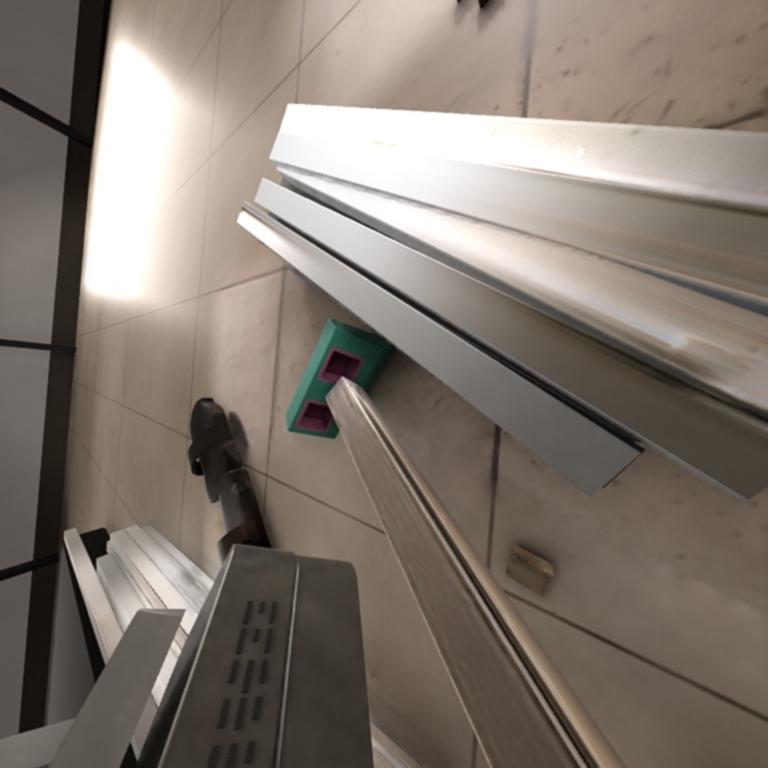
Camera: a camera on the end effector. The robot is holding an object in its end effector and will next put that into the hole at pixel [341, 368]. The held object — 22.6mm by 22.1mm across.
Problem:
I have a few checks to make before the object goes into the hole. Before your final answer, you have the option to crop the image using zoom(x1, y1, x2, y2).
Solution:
zoom(300, 300, 440, 440)
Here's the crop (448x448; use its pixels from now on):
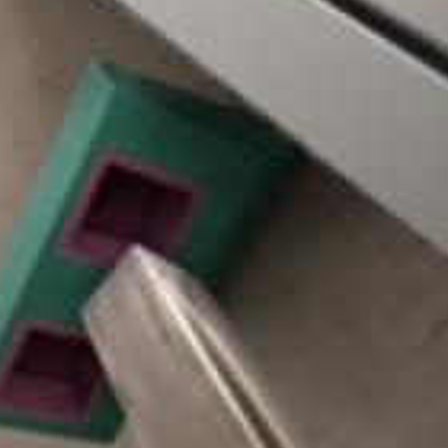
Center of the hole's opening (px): (132, 220)
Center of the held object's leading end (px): (142, 297)
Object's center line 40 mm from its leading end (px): (200, 398)
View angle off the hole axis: 29 degrees
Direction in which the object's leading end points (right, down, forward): [-0.42, -0.50, 0.76]
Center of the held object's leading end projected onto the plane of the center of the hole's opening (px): (134, 282)
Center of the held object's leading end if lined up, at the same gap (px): (140, 234)
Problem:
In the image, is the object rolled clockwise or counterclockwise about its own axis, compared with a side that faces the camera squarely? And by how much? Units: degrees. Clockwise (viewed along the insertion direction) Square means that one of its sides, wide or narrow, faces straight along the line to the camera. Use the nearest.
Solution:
Counterclockwise, 26 degrees
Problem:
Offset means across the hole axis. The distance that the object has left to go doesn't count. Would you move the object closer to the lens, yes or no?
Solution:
Yes
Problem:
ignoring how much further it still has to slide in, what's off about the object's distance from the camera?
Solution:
it's too far
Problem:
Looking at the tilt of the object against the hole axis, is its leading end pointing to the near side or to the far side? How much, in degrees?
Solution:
Near side, 3 degrees
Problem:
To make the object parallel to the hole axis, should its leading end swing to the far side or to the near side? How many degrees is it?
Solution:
Far side, 3 degrees
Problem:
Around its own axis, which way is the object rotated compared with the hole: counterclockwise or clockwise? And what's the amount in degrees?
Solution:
Clockwise, 13 degrees
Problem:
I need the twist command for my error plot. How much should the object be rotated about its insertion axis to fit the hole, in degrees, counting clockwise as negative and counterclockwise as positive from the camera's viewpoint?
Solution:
13°
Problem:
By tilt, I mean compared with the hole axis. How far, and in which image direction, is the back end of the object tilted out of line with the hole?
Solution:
2° to the right
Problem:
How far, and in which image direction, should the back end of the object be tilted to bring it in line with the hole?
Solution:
2° to the left
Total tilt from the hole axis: 4 degrees
